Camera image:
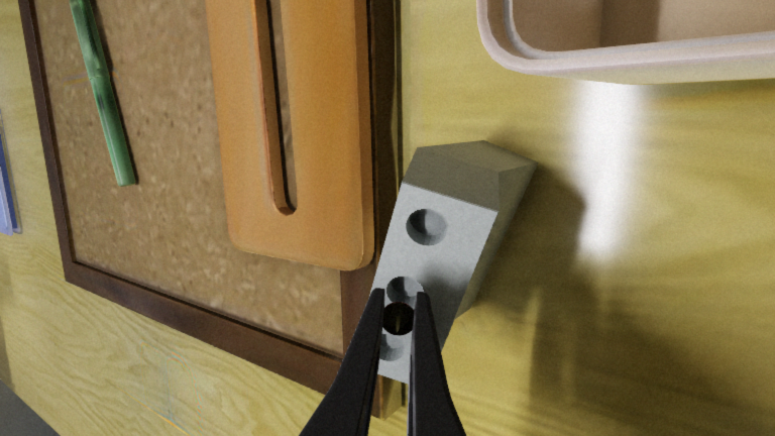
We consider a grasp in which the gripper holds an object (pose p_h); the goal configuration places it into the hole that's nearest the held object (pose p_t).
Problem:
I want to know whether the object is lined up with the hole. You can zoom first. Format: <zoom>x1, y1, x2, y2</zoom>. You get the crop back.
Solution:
<zoom>330, 240, 460, 370</zoom>
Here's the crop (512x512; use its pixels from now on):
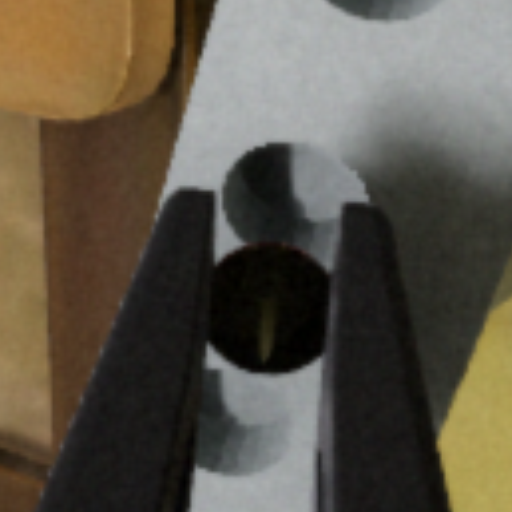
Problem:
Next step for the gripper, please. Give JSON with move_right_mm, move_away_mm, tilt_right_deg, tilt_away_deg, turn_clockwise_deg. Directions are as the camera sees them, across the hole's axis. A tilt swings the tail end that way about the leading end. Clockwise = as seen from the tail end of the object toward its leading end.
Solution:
{"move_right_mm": 0.0, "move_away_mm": -0.3, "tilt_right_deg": -4, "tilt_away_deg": 15, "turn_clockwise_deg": 0}
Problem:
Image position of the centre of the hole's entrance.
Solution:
[295, 205]
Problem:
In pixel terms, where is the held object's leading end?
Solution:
[270, 296]
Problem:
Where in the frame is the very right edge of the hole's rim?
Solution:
[368, 226]
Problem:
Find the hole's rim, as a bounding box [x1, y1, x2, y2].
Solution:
[221, 141, 370, 267]
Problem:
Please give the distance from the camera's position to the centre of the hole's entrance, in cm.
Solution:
15.7 cm
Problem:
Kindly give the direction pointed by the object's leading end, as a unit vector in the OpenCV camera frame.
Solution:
[0.06, -0.23, 0.97]
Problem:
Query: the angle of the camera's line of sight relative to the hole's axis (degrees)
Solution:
37°
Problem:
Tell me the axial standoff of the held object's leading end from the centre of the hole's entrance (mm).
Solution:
11.5 mm
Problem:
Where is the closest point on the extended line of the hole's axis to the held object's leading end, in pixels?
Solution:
[271, 292]
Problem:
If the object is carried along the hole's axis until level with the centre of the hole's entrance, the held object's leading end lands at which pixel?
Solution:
[294, 208]
